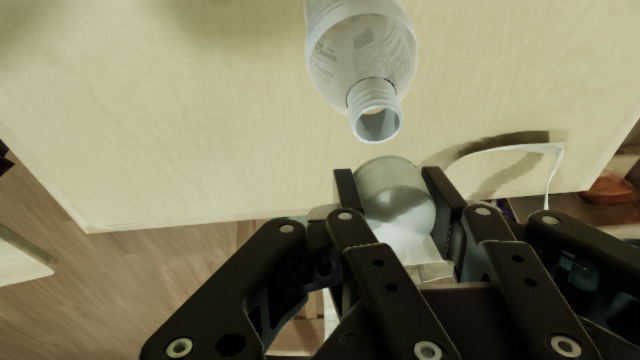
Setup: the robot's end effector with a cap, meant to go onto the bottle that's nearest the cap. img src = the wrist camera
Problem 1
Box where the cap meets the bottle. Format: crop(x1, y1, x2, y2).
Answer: crop(270, 60, 480, 270)
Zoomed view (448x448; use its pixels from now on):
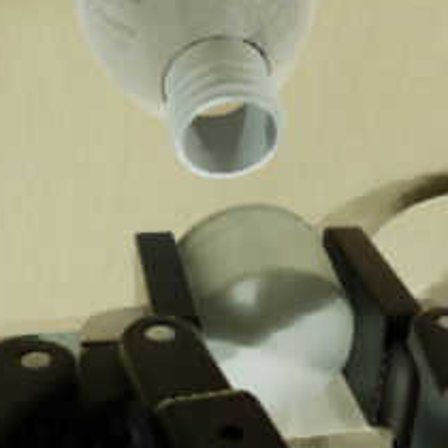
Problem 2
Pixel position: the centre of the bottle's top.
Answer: (229, 139)
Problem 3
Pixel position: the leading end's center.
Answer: (245, 273)
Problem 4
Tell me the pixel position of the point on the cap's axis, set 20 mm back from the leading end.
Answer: (266, 333)
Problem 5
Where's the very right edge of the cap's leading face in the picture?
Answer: (325, 253)
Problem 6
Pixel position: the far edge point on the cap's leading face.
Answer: (261, 335)
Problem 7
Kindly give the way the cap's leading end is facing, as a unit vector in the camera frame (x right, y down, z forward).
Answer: [-0.05, -0.52, 0.85]
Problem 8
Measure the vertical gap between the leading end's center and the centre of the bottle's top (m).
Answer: 0.0394 m
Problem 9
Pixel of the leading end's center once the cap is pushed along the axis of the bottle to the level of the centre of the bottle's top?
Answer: (216, 142)
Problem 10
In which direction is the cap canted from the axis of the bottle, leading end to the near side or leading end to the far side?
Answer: far side
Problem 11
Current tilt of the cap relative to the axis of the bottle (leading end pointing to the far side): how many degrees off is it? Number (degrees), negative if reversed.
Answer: 17
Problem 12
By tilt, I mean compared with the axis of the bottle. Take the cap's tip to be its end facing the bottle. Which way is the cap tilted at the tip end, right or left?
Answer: Left
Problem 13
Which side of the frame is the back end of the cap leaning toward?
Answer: Right
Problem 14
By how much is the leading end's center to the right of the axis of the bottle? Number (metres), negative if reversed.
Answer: -0.0030
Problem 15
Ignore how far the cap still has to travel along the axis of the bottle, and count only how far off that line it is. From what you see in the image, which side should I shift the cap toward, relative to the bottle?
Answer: The right
